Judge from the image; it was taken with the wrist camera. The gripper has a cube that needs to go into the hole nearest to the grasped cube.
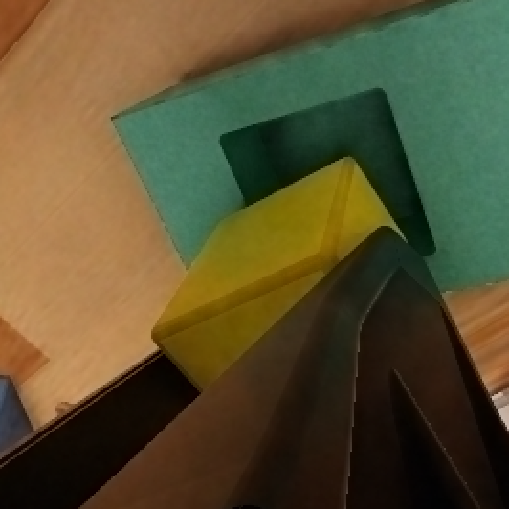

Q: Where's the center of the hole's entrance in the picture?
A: x=328, y=195

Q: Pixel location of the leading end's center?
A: x=327, y=251

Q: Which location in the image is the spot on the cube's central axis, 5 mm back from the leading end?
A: x=323, y=268

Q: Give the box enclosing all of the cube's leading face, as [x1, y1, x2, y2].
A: [216, 150, 436, 335]

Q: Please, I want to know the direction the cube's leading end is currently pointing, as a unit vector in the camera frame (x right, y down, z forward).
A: [0.10, -0.41, 0.90]

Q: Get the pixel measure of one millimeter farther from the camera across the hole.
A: 5.0

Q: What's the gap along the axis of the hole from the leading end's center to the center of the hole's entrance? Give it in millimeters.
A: 2.0 mm

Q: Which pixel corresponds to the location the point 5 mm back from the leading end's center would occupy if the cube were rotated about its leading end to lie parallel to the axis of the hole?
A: x=321, y=267

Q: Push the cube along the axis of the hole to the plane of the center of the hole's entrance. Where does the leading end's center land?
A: x=329, y=245

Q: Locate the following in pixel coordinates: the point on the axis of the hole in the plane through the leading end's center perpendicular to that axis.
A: x=326, y=200

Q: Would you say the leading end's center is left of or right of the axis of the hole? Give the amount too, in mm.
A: Right, 3.5 mm

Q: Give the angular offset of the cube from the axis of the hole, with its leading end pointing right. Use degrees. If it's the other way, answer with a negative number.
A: -4

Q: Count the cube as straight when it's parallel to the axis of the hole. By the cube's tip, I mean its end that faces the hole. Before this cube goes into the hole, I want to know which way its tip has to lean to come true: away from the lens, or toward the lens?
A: Away from the lens

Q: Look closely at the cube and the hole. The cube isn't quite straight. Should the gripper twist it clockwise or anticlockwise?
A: clockwise

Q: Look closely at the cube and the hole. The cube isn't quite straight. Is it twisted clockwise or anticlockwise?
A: anticlockwise

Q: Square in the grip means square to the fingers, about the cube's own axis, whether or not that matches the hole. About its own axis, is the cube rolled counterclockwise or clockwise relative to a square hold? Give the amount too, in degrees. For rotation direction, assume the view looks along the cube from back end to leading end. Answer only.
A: Clockwise, 3°

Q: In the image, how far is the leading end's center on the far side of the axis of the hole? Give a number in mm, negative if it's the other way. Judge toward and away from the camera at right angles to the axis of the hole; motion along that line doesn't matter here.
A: 9.7

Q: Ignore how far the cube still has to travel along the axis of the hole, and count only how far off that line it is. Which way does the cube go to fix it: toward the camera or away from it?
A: Toward the camera, 9.7 mm.

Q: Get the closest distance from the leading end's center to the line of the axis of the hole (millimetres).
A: 10.3 mm
